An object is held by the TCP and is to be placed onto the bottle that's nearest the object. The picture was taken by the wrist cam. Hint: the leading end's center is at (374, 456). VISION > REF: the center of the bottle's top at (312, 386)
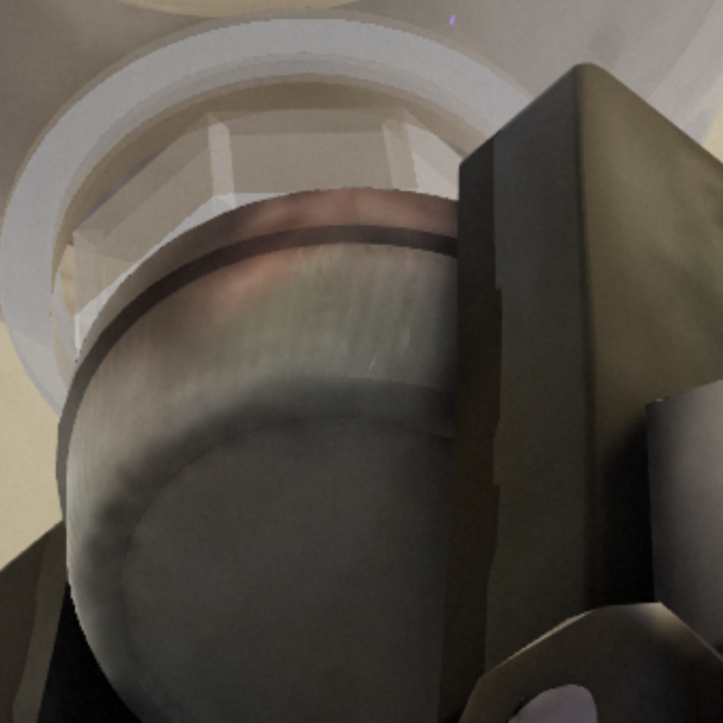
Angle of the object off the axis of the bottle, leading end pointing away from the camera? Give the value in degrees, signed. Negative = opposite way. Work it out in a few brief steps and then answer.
If it were straight, the object would be seen about 41° from end-on
It's seen about 38° from end-on
Its rear end leans 41 - 38 = 3° toward the camera, so its leading end points away from the camera
So: 3
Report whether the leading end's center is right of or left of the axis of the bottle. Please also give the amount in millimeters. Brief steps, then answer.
Leading end at (374, 456), bottle at (312, 386)
Gap along the axis ≈ 5.5 mm
Pushed straight on, it lands at (365, 384)
Its miss has a component of 52.3 px right
Scale that way ≈ 20.28 px/mm
Offset = 52.3 / 20.28 = 2.6 mm
So: right, 2.6 mm
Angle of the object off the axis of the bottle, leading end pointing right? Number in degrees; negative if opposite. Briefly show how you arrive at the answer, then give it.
Leading end at (374, 456)
10 mm back along its center line: (360, 592)
If it were straight, that would be at (394, 600)
The difference has a component of 32.4 px left
At about 22.42 px/mm, that's 32.4 / 22.42 = 1.4 mm
Its rear end leans asin(1.4 / 10) = 8° that way, so its leading end points right
So: 8
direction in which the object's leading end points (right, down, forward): [0.03, -0.58, 0.81]
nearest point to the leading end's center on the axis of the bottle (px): (320, 458)
